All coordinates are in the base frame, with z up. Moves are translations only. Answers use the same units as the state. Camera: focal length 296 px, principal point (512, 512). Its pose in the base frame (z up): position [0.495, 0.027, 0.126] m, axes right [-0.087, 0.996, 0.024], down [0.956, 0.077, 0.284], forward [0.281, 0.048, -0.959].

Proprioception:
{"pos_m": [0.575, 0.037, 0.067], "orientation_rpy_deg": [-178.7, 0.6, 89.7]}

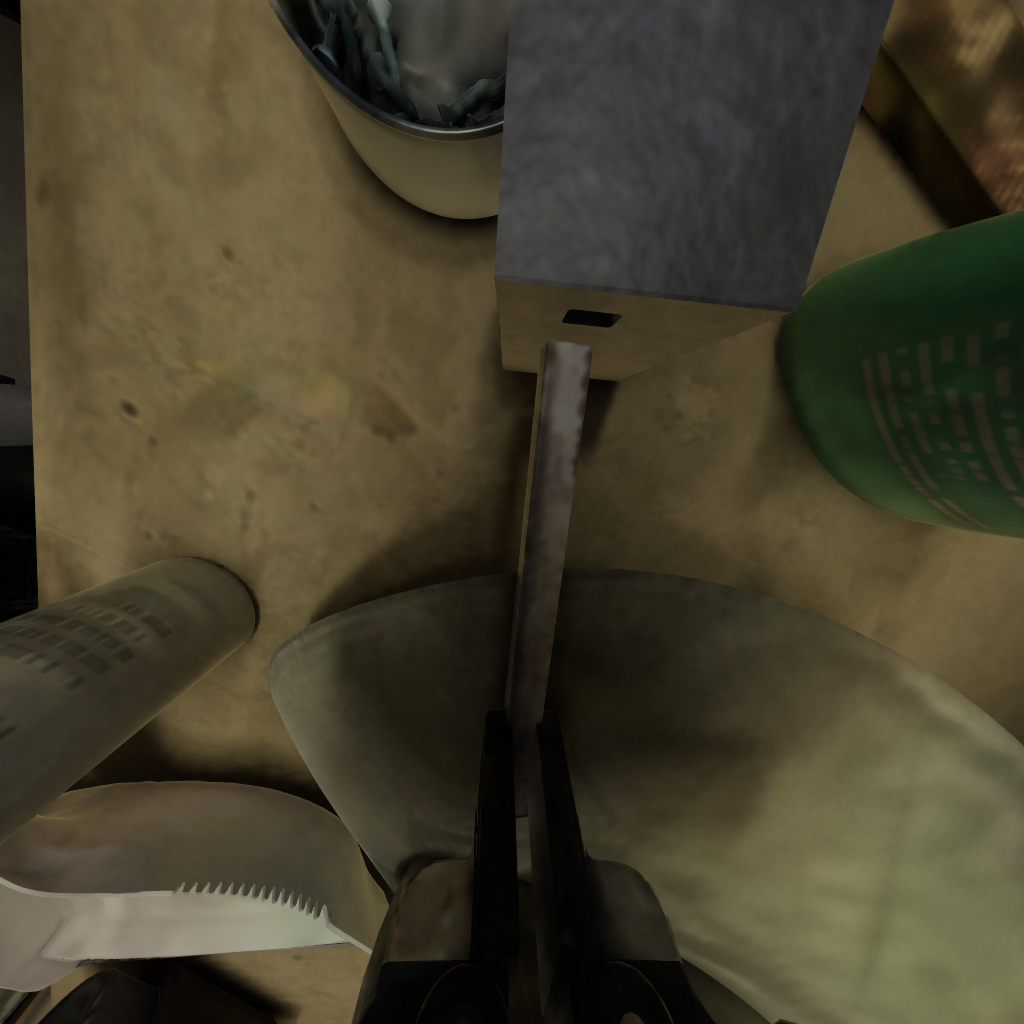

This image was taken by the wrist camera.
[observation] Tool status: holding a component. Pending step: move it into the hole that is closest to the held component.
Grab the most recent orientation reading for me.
[-178.7, 0.6, 89.7]
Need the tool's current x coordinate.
0.575
